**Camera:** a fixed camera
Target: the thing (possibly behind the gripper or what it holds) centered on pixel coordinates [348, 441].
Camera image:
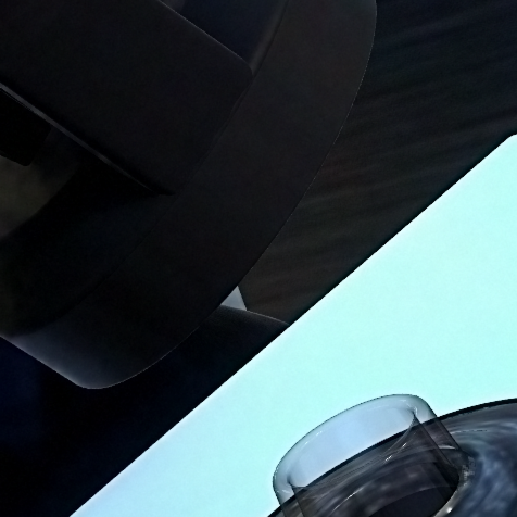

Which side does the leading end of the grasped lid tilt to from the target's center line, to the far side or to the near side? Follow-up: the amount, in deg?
6° to the far side

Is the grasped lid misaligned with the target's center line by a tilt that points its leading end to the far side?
Yes

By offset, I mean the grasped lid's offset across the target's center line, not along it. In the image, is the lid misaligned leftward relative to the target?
No

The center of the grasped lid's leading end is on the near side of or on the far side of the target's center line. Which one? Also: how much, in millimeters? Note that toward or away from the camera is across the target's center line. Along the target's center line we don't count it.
2.3 mm to the far side

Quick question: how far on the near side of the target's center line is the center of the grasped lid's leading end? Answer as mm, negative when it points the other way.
-2.3

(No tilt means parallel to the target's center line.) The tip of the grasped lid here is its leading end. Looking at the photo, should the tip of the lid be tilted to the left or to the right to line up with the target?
To the left.

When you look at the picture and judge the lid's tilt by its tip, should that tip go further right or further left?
The tip should go further left.

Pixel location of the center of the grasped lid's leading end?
x=214, y=175

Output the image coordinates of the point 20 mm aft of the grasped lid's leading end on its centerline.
x=106, y=100

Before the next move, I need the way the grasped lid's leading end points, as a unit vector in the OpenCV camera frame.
[0.72, 0.50, 0.49]

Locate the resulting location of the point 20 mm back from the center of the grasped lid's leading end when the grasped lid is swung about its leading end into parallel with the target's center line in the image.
x=148, y=59

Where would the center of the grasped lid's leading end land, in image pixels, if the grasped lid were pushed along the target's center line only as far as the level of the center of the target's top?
x=357, y=430
